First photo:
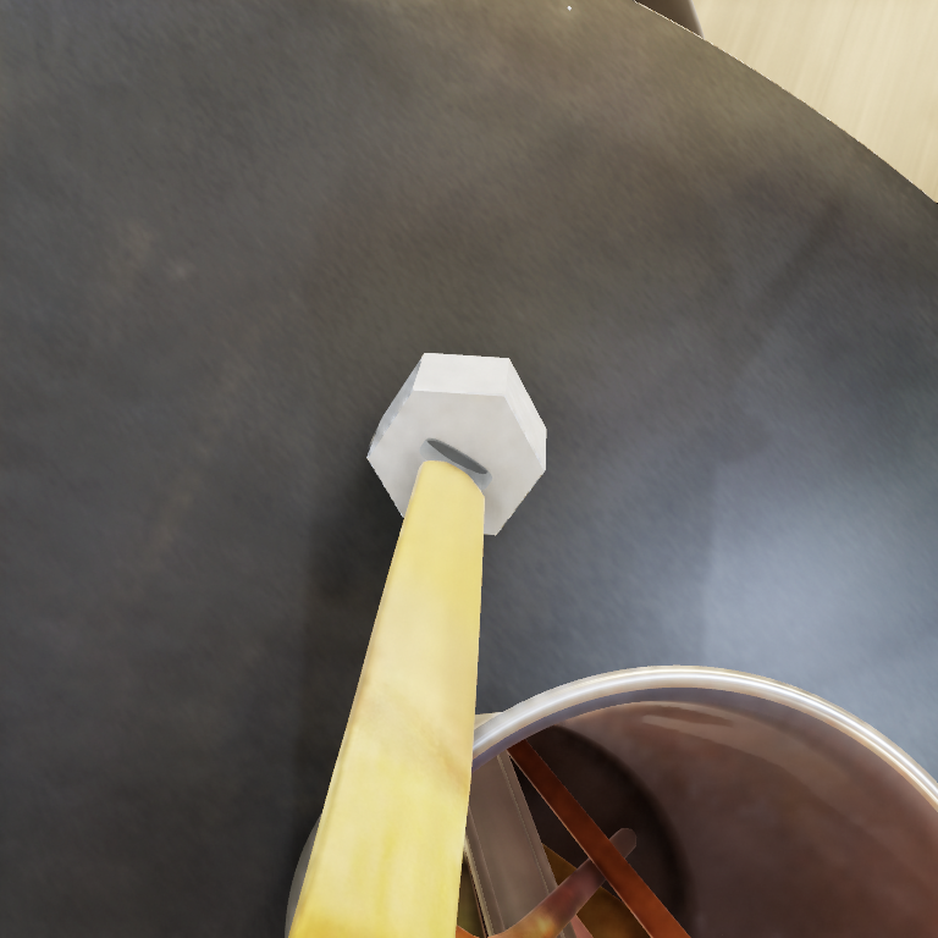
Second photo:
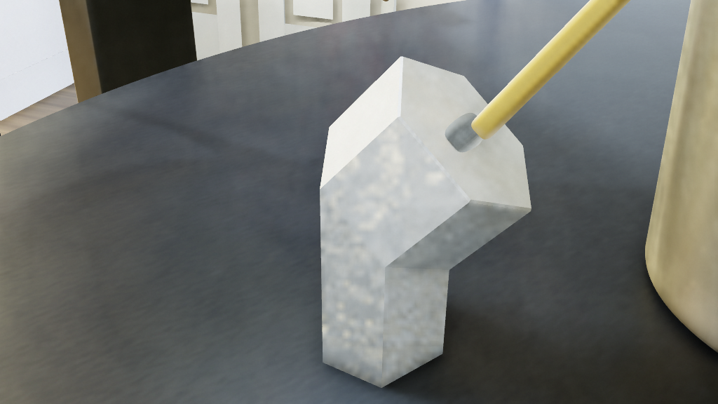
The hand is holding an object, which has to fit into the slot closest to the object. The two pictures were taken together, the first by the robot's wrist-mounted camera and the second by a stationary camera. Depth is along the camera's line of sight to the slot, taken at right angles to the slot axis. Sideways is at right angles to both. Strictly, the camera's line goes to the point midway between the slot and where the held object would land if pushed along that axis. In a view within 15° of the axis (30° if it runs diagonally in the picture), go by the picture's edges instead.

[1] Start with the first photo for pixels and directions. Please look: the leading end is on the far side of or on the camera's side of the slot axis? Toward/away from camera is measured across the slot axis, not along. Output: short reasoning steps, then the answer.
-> The first photo: leading end at (452, 476), slot at (455, 464)
The second photo: leading end at (484, 126), slot at (467, 132)
Let g be the gap along the axis, d the offset away from the first photo's camera, and s the offset to the right in the first photo
s ≈ -0.1 mm
In the first photo it looks 3.4 mm out along the axis: 0.43 g + 0.9 d = 3.4
In the second photo it looks 4.1 mm out along the axis: 0.91 g + 0.16 d + 0.4 s = 4.1
Solving: g = 4.2 mm, d = 1.8 mm
Final answer: far side
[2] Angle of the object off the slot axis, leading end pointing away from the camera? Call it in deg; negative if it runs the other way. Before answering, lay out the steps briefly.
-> If it were straight, the object would be seen about 26° from end-on
It's seen about 23° from end-on
Its rear end leans 26 - 23 = 3° towards the camera, so its leading end points away from the camera
Final answer: 3
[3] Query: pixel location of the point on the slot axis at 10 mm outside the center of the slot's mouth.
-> (452, 480)
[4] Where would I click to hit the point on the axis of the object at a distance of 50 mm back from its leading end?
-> (436, 558)
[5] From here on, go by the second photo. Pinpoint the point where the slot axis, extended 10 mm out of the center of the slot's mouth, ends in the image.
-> (496, 107)
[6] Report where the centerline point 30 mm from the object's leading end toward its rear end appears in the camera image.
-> (574, 41)
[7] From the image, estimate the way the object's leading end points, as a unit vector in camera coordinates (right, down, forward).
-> [-0.58, 0.57, 0.58]
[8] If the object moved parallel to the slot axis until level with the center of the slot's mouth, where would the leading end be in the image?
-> (472, 136)
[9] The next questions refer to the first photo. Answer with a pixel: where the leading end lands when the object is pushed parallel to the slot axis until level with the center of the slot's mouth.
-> (454, 470)
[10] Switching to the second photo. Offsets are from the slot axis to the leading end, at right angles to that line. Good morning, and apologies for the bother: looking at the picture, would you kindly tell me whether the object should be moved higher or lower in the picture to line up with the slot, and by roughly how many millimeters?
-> Higher, by 1.7 mm
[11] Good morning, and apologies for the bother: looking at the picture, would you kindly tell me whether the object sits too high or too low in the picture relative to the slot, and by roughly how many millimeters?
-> Too low, by 1.7 mm
